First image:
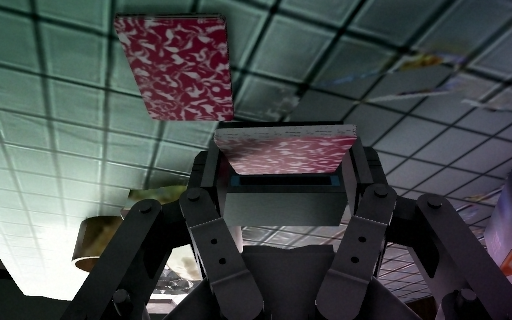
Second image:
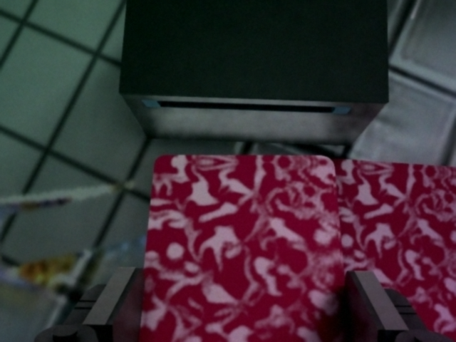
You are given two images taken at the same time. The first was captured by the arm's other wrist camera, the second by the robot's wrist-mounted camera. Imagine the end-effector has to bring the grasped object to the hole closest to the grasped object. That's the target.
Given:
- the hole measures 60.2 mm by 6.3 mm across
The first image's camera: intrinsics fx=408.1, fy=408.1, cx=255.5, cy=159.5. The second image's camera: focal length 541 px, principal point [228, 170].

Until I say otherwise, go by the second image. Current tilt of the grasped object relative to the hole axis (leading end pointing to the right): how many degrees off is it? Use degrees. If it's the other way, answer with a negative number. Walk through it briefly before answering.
Leading end at [244, 158]
50 mm back along its center line: [243, 308]
If it were straight, that would be at [238, 314]
The difference has a component of 4.3 px to the right
At about 3.37 px/mm, that's 4.3 / 3.37 = 1.3 mm
Its tail end leans asin(1.3 / 50) = 1° that way, so its leading end points to the left
Final answer: -1
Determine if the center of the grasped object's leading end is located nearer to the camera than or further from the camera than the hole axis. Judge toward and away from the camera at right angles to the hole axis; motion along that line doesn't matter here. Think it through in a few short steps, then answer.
The second image: leading end at [244, 158], hole at [245, 106]
The first image: leading end at [285, 169], hole at [284, 180]
Let g be the gap along the axis, d the offset away from the second image's camera, and s the offset to the right in the second image
s ≈ 0.2 mm
In the second image it looks 16.8 mm out along the axis: 0.95 g + 0.32 d = 16.8
In the first image it looks 6.6 mm out along the axis: 0.46 g + 0.89 d - 0.05 s = 6.6
Solving: g = 18.4 mm, d = -2.1 mm
Final answer: Nearer
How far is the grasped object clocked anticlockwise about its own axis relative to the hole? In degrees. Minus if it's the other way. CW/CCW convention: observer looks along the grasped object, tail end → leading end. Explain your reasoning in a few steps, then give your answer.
Across its leading end, its midline runs from [160, 157] to [329, 158]
Matched to the hole, that would run from [160, 157] to [329, 159]
So it's rolled about 1° anticlockwise
Final answer: 1
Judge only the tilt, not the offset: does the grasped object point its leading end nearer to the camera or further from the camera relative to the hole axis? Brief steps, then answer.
If it were straight, the grasped object would be seen about 77° from end-on
It's seen about 58° from end-on
Its tail end leans 77 - 58 = 19° nearer to the camera, so its leading end points further from the camera
Final answer: Further
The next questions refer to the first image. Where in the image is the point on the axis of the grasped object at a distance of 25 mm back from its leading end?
[285, 162]
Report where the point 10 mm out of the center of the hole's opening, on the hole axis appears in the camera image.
[285, 173]
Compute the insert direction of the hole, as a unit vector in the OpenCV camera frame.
[0.04, 0.50, 0.86]
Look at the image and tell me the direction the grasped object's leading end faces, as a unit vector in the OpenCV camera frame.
[0.07, 0.19, 0.98]
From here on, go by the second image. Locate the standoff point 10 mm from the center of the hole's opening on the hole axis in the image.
[244, 135]
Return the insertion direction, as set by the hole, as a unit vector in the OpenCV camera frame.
[0.04, -0.98, 0.20]
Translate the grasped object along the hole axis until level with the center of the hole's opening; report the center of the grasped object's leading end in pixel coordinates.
[246, 104]
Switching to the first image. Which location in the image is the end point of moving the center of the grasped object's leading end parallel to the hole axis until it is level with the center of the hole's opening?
[284, 183]
